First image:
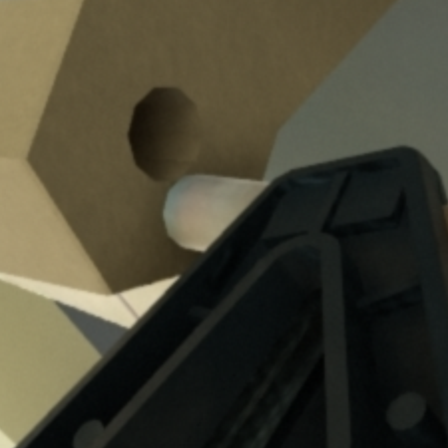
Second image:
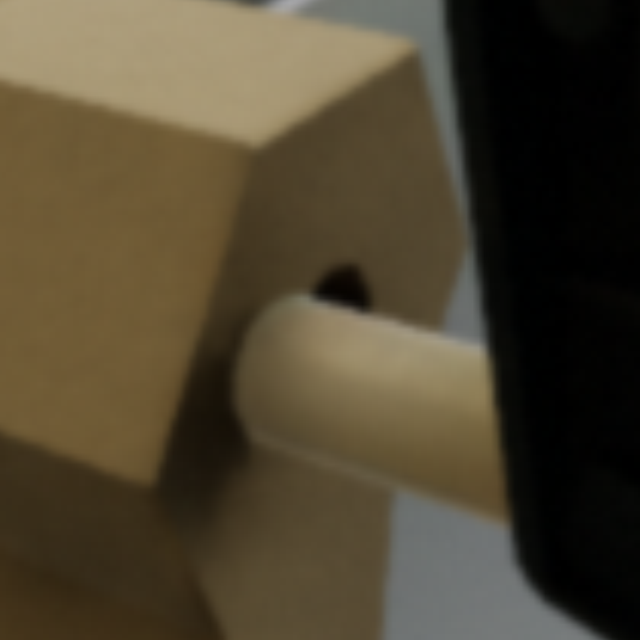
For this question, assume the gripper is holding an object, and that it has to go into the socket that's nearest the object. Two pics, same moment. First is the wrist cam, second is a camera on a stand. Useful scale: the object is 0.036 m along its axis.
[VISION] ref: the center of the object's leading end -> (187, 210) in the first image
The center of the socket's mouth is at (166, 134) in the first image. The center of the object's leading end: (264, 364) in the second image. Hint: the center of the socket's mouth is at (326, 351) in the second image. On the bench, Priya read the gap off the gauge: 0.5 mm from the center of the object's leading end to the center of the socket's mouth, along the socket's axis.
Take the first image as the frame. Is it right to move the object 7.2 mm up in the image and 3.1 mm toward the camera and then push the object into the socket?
Yes. It's already straight, so go ahead.
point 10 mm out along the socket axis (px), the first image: (236, 138)
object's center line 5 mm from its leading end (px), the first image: (221, 215)
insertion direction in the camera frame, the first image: [-0.67, -0.04, 0.74]
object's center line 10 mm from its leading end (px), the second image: (456, 424)
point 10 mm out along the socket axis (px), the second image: (511, 410)
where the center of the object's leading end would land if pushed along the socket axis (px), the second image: (254, 361)
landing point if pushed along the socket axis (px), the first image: (183, 209)

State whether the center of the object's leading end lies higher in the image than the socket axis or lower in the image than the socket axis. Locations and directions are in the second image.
lower
